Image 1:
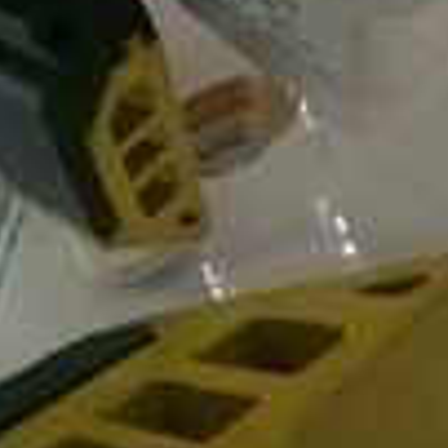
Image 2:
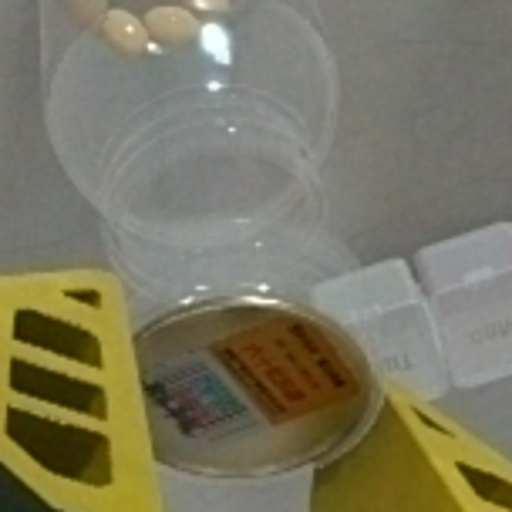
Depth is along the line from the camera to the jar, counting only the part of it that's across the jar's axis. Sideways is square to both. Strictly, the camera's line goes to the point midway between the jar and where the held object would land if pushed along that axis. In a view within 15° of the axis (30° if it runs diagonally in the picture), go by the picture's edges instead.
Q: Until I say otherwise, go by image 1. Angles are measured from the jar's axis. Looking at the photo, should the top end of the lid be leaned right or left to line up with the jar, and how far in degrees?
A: Right, 3°
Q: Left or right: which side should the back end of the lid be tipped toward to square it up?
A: Right
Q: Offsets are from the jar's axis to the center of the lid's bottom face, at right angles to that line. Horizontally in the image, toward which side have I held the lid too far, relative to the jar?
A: The right.
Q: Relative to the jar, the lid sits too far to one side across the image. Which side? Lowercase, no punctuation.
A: right
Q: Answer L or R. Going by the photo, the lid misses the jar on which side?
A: R
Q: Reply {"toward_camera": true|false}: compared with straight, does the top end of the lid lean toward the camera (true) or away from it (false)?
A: {"toward_camera": true}
